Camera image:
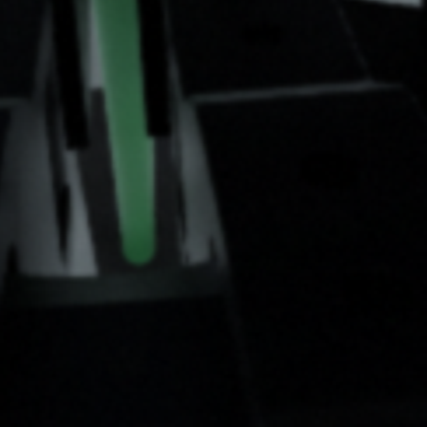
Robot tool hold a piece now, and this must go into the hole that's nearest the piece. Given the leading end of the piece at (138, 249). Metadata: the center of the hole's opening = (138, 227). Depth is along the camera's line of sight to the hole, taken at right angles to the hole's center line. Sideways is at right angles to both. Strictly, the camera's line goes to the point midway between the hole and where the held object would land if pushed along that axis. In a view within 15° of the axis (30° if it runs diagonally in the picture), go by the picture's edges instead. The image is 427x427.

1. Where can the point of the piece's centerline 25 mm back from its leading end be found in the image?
(136, 221)

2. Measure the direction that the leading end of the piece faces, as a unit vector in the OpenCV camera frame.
[0.06, 0.40, 0.91]

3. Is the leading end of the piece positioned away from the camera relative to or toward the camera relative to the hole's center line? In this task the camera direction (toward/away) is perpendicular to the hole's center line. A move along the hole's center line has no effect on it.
toward

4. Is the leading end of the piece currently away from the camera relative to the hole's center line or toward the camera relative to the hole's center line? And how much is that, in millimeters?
toward, 5.6 mm

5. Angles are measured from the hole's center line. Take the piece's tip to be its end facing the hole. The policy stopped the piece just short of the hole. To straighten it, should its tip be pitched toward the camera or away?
Its tip should be pitched toward the camera.

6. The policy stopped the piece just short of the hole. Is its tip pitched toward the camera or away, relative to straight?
Its tip is pitched away from the camera.
